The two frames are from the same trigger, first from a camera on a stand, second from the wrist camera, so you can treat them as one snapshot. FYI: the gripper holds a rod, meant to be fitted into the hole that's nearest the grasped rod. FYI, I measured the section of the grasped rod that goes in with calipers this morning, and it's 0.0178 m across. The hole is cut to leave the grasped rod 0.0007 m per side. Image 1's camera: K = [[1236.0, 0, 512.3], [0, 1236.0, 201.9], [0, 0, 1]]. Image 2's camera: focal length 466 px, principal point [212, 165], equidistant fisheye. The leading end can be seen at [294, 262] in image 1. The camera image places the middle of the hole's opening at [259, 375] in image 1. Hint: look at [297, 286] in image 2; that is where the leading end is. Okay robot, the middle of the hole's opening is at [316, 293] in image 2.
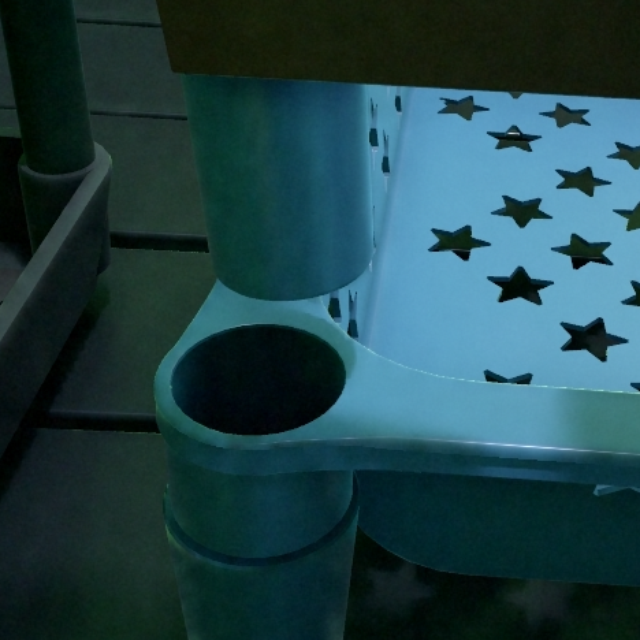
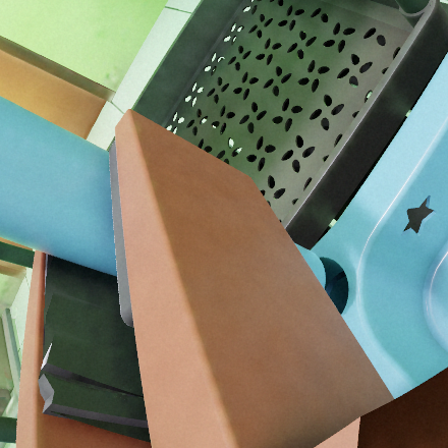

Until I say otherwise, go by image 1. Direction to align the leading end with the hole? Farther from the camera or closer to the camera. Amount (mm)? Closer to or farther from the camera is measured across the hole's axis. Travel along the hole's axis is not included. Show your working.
Image 1: leading end at [294, 262], hole at [259, 375]
Image 2: leading end at [297, 286], hole at [316, 293]
Let g be the gap along the axis, d the offset away from image 1's camera, and s the offset to the right in image 1
s ≈ 4.1 mm
In image 1 it looks 12.0 mm out along the axis: 0.77 g + 0.64 d - 0.01 s = 12.0
In image 2 it looks -0.6 mm across the axis (down is positive): -0.95 d + 0.3 s = -0.6
Solving: g = 14.0 mm, d = 1.9 mm
Answer: 1.9 mm closer
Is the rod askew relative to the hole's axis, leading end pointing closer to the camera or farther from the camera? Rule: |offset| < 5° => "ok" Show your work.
Leading end at [294, 262]
20 mm back along its center line: [277, 97]
If it were straight, that would be at [292, 100]
The difference has a component of 3.7 px farther from the camera
At about 4.52 px/mm, that's 3.7 / 4.52 = 0.8 mm
Its back end leans asin(0.8 / 20) = 2° that way, so its leading end points closer to the camera
Answer: ok
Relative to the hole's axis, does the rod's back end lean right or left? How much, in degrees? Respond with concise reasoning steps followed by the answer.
Leading end at [294, 262]
20 mm back along its center line: [277, 97]
If it were straight, that would be at [292, 100]
The difference has a component of 15.3 px left
At about 10.01 px/mm, that's 15.3 / 10.01 = 1.5 mm
Its back end leans asin(1.5 / 20) = 4° that way, so its leading end points right
Answer: 4° left
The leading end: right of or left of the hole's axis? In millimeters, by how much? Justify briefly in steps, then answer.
Leading end at [294, 262], hole at [259, 375]
Gap along the axis ≈ 14.1 mm
Pushed straight in, it lands at [295, 363]
Its miss has a component of 36.5 px right
Scale that way ≈ 8.87 px/mm
Offset = 36.5 / 8.87 = 4.1 mm
Answer: 4.1 mm right
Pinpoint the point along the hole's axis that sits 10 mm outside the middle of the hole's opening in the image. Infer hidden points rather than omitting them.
[257, 304]
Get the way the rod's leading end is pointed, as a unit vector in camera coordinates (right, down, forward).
[0.00, 0.87, 0.50]
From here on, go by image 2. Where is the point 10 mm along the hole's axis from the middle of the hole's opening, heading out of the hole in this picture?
[292, 287]
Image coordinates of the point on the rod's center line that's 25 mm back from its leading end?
[217, 257]
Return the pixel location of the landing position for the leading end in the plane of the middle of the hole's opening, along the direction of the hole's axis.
[330, 294]
